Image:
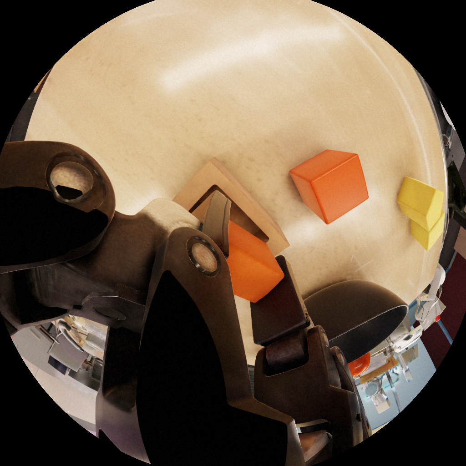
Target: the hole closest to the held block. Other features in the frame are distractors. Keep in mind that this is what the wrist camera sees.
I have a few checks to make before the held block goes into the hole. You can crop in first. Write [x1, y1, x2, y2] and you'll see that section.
[150, 140, 340, 330]
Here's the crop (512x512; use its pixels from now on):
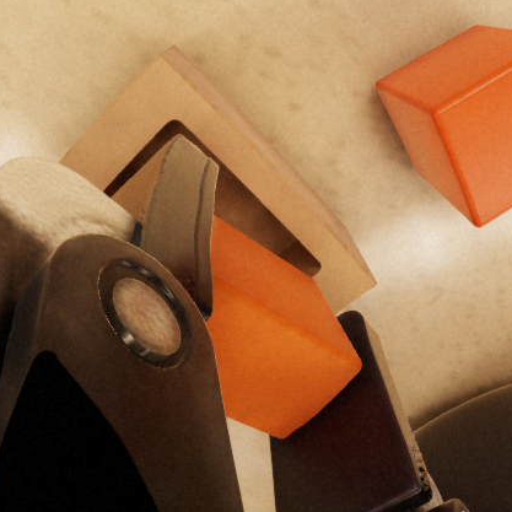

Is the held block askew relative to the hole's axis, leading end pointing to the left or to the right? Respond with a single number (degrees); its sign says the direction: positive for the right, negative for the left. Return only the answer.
-7

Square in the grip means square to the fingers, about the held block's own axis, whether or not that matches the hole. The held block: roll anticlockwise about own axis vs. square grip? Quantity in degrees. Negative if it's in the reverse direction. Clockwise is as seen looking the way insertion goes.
+11

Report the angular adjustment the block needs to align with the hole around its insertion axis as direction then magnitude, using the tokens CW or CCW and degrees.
CW 11

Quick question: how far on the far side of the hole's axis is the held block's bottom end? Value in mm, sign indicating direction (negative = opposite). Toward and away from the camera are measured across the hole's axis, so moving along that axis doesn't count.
+5

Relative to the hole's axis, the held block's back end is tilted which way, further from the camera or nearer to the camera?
nearer

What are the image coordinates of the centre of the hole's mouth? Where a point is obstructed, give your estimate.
[209, 236]

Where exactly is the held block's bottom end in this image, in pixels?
[211, 271]

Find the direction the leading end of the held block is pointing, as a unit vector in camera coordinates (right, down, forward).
[-0.14, -0.39, 0.91]

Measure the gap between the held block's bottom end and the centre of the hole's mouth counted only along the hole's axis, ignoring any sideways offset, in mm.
4

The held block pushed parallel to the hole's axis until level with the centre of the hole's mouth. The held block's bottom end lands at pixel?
[211, 260]
